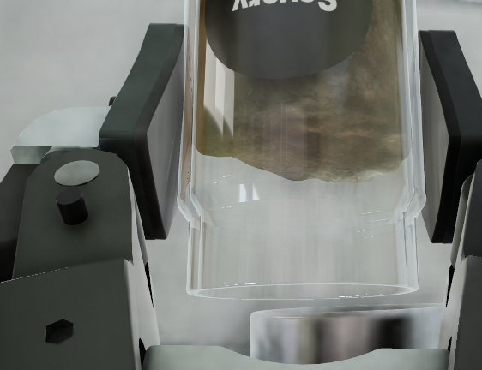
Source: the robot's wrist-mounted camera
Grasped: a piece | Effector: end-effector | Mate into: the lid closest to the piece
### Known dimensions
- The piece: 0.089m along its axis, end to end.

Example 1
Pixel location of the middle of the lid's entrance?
(356, 307)
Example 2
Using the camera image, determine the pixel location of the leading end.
(303, 293)
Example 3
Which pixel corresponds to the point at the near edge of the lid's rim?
(360, 310)
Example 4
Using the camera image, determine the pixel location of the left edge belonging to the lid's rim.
(262, 311)
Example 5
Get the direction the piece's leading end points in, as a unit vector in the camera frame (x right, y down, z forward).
[0.02, 0.97, -0.24]
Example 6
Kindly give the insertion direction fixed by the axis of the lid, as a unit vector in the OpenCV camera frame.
[0.04, 0.98, -0.17]
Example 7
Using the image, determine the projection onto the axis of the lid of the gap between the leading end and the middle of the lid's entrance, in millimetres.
3.5
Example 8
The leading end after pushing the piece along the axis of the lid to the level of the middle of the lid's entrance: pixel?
(304, 314)
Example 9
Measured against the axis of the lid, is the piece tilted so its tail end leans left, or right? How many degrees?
1° right
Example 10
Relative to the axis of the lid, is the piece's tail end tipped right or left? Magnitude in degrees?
1° right
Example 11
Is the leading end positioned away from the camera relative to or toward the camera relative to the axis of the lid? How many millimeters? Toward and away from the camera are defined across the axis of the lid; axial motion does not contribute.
Can't tell exactly from this view: probably between 33.0 mm toward and 15.0 mm toward. I'd look again from closer, or from another side.
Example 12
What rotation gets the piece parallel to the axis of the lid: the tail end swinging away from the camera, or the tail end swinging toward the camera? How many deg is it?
4° toward
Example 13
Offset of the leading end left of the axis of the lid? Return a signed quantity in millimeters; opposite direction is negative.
9.8
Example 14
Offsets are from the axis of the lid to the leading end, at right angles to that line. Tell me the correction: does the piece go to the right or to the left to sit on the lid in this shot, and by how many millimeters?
To the right, 9.8 millimeters
